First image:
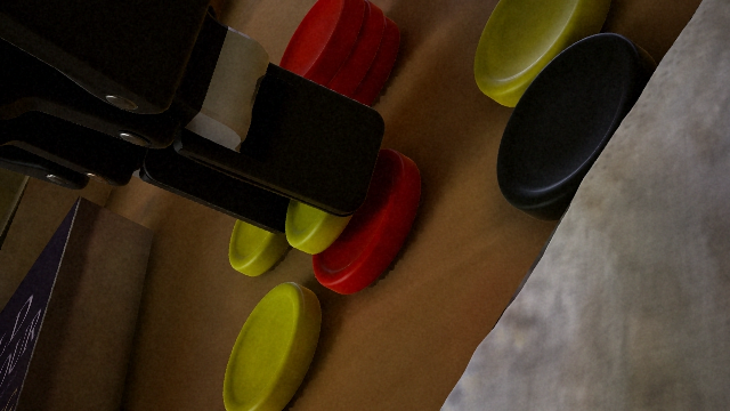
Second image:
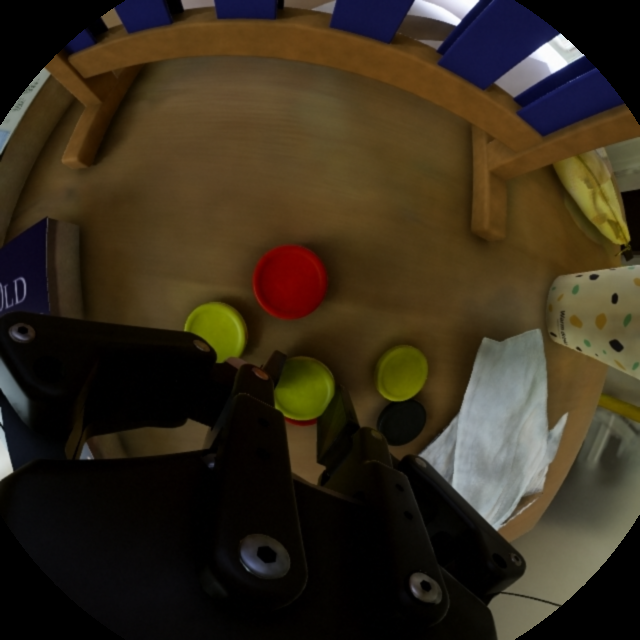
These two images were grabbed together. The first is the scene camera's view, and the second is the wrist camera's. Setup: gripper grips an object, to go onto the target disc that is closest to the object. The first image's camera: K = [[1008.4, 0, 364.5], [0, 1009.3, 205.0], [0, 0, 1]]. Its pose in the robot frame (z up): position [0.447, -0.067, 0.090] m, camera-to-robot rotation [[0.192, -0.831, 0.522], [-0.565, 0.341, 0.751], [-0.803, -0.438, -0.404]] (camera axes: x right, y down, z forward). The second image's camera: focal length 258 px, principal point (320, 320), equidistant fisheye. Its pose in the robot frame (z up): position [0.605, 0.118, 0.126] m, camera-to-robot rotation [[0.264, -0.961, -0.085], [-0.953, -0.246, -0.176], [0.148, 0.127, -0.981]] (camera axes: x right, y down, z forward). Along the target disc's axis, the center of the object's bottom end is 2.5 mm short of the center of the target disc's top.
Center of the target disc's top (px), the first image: (353, 214)
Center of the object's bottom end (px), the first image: (341, 186)
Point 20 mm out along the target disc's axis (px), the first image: (272, 171)
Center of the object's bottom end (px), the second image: (302, 387)
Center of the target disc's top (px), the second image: (305, 400)
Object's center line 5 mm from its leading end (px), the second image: (301, 391)
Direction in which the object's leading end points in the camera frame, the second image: [-0.04, -0.13, 0.99]
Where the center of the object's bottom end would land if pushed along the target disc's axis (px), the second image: (301, 385)
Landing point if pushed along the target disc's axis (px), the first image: (351, 191)
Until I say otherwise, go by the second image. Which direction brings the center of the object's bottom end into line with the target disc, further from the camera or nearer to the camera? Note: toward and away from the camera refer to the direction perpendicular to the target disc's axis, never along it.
Further
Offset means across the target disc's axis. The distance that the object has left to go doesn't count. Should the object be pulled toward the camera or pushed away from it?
pushed
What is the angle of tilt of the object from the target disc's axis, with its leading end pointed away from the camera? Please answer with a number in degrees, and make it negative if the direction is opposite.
1
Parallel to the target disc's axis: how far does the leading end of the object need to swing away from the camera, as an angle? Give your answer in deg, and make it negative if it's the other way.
-1
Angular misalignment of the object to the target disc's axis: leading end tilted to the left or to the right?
Right
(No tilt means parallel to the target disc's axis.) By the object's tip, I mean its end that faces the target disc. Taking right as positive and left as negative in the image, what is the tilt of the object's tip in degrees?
6°
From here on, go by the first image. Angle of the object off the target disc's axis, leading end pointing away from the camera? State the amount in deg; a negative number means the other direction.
-4
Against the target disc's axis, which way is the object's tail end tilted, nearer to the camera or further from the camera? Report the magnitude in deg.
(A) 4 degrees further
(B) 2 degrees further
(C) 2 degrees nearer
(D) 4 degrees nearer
A
